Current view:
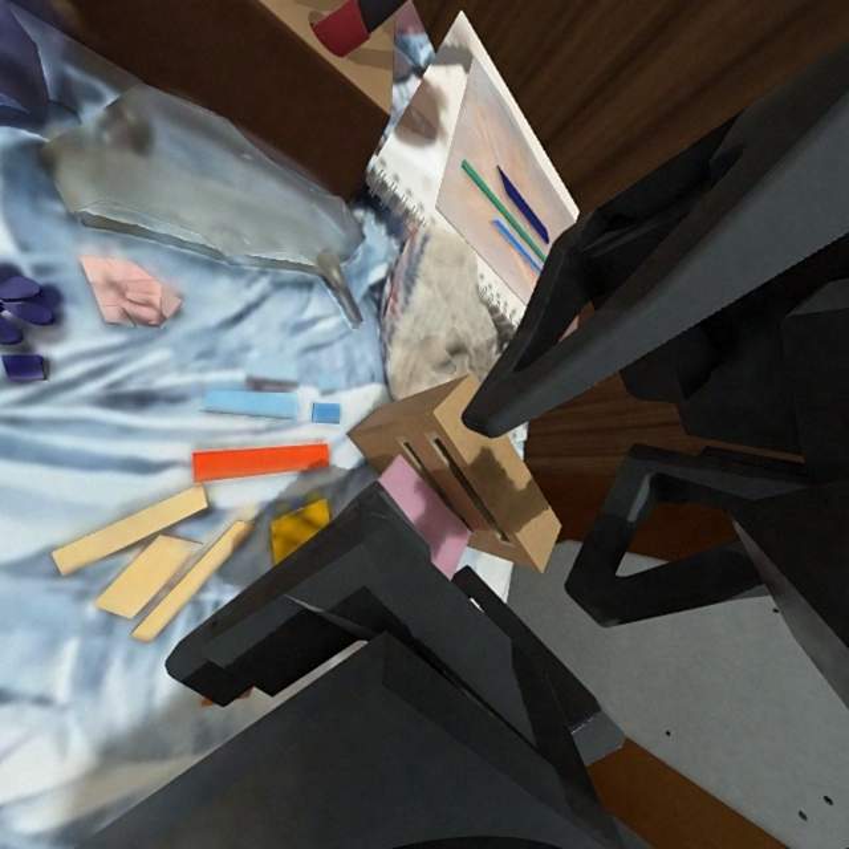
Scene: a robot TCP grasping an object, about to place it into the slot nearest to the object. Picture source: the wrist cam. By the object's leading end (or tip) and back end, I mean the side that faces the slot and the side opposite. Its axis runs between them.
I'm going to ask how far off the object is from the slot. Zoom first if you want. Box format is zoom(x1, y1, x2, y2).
zoom(340, 380, 530, 570)
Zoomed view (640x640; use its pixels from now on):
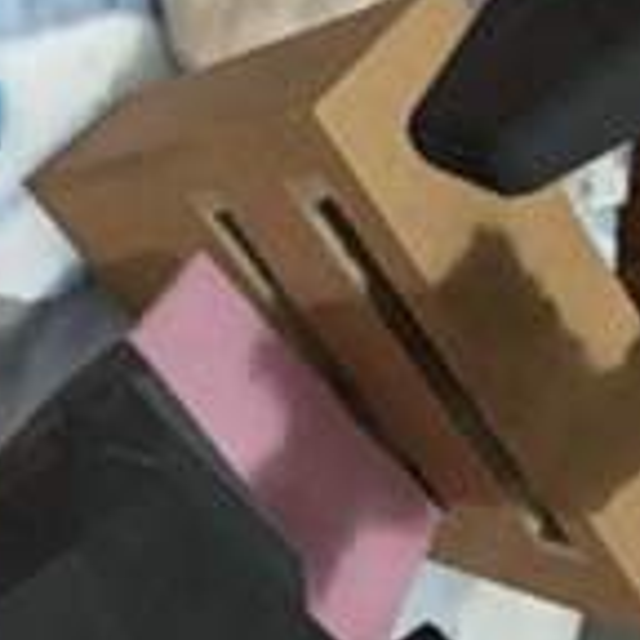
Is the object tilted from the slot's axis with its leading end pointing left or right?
left
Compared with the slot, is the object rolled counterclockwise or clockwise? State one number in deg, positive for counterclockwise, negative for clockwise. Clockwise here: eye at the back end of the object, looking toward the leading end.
6
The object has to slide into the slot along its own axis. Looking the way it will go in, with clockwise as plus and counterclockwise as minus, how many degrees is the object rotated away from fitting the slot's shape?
-6°
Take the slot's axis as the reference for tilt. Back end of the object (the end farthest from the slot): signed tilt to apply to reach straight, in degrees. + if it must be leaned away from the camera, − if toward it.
5°
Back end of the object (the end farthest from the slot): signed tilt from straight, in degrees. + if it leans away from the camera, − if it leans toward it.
-5°
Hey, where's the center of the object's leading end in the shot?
(322,387)
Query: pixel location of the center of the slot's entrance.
(332,370)
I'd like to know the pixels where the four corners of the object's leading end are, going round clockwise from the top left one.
(191,255), (202,251), (441,508), (428,508)
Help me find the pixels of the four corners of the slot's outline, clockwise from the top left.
(200,212), (227,209), (452,514), (421,505)
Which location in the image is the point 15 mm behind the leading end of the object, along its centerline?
(281,457)
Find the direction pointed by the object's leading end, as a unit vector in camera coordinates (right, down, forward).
[0.48, -0.62, 0.61]
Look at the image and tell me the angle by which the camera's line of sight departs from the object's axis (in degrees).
63
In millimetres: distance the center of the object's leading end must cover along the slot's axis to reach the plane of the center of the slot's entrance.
3.1 mm
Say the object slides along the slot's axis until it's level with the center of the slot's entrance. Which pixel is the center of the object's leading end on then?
(332,374)
